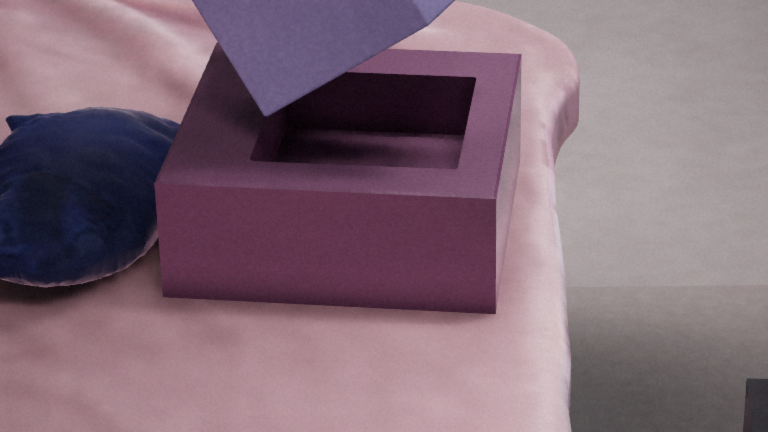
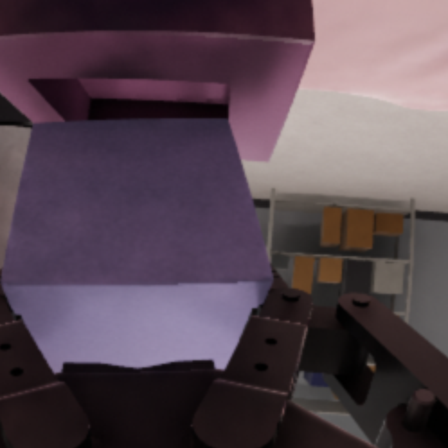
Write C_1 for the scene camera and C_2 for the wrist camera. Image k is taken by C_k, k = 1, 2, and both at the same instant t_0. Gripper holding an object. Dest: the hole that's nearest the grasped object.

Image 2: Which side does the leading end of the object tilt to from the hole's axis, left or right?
Left

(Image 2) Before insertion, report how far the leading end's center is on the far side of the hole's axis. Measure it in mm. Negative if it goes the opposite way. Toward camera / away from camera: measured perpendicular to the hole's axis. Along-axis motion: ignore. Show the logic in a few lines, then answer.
Image 2: leading end at (132, 188), hole at (140, 117)
Image 1: leading end at (377, 44), hole at (366, 117)
Let g be the gap along the axis, d the offset away from image 2's camera, and s the offset to the right in image 2
s ≈ 0.3 mm
In image 2 it looks 29.1 mm out along the axis: 0.93 g + 0.36 d = 29.1
In image 1 it looks 4.5 mm across the axis (right is positive): 0.94 d + 0.35 s = 4.5
Solving: g = 29.5 mm, d = 4.7 mm
Answer: +4.7

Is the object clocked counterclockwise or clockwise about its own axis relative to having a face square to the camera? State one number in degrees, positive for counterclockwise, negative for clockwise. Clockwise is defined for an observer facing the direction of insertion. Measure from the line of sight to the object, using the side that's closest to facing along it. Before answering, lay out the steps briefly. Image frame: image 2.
Across its leading end, its midline runs from (46, 191) to (217, 186)
Square to the camera, that would run from (46, 191) to (217, 186)
So it's rolled about 0°
Answer: 0

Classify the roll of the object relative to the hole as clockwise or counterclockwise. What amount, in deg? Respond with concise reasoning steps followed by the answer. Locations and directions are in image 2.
Across its leading end, its midline runs from (46, 191) to (217, 186)
Matched to the hole, that would run from (49, 199) to (218, 177)
So it's rolled about 8° clockwise
Answer: 8 degrees clockwise

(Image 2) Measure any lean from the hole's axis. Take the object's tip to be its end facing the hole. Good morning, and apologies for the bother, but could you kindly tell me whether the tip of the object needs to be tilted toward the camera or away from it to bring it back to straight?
Toward

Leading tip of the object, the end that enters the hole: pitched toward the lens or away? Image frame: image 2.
Away
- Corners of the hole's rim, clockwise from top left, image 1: (283, 69), (476, 77), (457, 170), (248, 160)
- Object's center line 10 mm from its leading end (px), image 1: (362, 20)
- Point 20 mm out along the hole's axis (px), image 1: (365, 67)
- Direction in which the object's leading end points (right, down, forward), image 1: [0.52, 0.84, 0.14]
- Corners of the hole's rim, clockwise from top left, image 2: (26, 78), (230, 83), (226, 150), (83, 141)
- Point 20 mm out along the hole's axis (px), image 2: (134, 163)
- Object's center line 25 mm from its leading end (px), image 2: (133, 235)
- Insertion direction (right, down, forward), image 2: [0.13, -0.98, 0.16]
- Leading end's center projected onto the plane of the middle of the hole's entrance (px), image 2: (140, 121)
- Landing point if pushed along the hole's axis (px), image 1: (379, 119)

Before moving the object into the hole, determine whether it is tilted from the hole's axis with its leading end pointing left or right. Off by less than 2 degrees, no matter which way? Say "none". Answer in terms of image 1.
Right

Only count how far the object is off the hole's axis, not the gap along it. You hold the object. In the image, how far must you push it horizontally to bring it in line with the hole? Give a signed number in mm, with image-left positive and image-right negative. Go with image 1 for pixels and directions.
+4.5 mm
